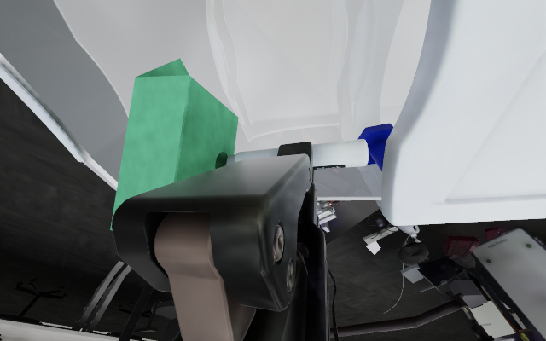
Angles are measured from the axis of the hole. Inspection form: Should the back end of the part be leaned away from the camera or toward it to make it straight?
The back end should be leaned 3° away from the camera.

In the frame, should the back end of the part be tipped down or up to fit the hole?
down

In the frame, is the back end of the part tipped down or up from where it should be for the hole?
up

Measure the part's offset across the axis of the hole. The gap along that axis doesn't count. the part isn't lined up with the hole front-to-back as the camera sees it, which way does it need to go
forward, toward the camera

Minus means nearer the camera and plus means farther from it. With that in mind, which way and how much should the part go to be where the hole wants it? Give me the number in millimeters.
-2 mm

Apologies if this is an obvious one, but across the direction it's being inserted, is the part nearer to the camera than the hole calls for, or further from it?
further
